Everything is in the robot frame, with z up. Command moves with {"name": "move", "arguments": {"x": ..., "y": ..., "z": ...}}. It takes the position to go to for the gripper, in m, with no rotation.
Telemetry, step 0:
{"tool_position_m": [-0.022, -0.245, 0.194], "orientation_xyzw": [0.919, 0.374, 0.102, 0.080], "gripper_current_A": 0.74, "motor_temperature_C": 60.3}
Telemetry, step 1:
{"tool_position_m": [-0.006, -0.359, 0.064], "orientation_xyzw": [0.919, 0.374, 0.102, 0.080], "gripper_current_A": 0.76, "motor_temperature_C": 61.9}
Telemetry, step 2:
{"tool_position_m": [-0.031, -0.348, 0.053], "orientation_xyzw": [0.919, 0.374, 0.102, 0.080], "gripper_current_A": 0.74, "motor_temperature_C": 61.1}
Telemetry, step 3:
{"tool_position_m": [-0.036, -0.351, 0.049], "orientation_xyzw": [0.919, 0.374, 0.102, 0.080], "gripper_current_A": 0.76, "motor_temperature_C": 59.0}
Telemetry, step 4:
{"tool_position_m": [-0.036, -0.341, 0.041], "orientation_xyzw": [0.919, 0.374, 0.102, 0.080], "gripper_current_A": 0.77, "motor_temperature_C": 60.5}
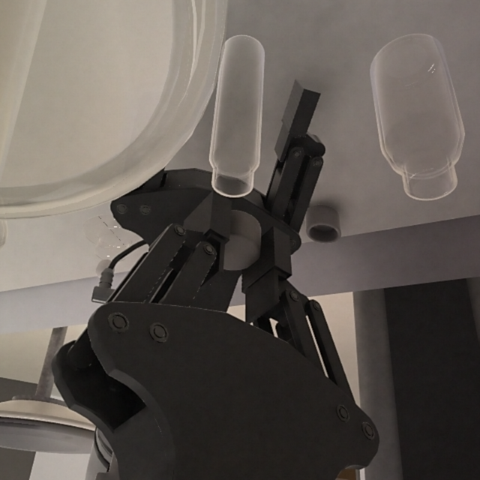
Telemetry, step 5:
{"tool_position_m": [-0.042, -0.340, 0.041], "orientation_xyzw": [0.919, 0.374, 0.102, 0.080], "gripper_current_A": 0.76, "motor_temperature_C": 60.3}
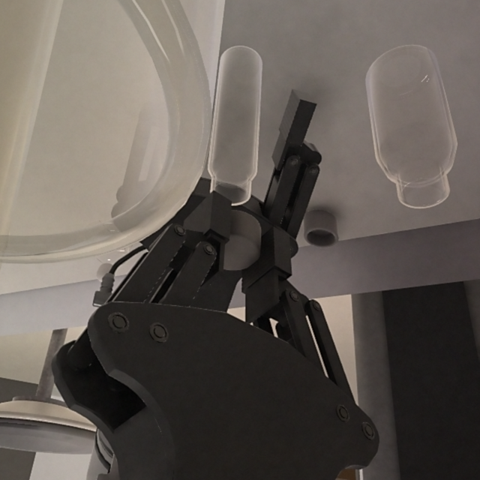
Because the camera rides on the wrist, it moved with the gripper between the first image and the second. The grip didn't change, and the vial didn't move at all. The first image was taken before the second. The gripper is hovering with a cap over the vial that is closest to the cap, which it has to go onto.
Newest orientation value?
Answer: [0.919, 0.374, 0.102, 0.080]
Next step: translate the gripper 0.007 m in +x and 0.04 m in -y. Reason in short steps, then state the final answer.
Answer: Now at [-0.042, -0.340, 0.041]
Move by [0.007, -0.040, 0.000]
x: -0.042 + 0.007 = -0.035
y: -0.340 - 0.040 = -0.380
z: 0.041 + 0.000 = 0.041
So: {"name": "move", "arguments": {"x": -0.035, "y": -0.380, "z": 0.041}}
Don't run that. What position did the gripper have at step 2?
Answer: [-0.031, -0.348, 0.053]
